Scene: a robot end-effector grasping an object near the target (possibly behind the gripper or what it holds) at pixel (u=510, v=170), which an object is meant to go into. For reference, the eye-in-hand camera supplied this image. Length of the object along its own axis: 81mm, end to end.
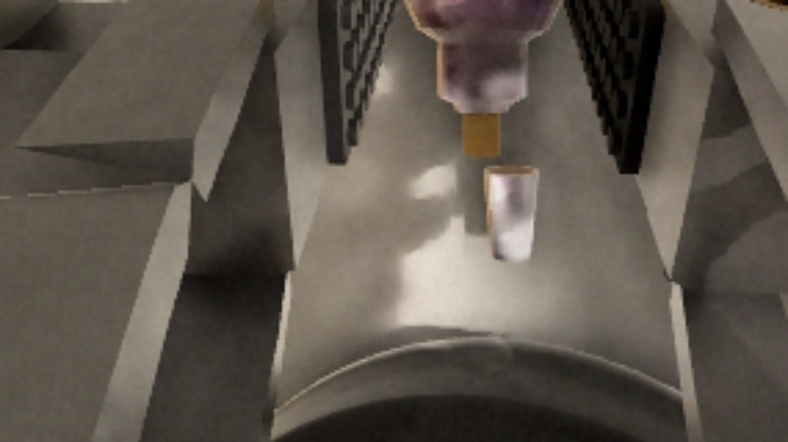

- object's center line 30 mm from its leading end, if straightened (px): (482, 3)
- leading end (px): (481, 154)
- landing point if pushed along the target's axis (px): (481, 167)
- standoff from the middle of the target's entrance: 2.7 mm
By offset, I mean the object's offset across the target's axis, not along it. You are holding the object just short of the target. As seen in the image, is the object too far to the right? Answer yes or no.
No
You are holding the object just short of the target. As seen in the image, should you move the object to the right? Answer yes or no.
Yes
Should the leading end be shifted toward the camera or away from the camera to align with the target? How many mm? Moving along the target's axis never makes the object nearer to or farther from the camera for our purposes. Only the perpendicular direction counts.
Can't tell exactly from this view: probably between 7.0 mm toward and 5.0 mm away. A closer look or another angle would help.
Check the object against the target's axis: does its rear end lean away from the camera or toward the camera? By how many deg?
toward, 1°
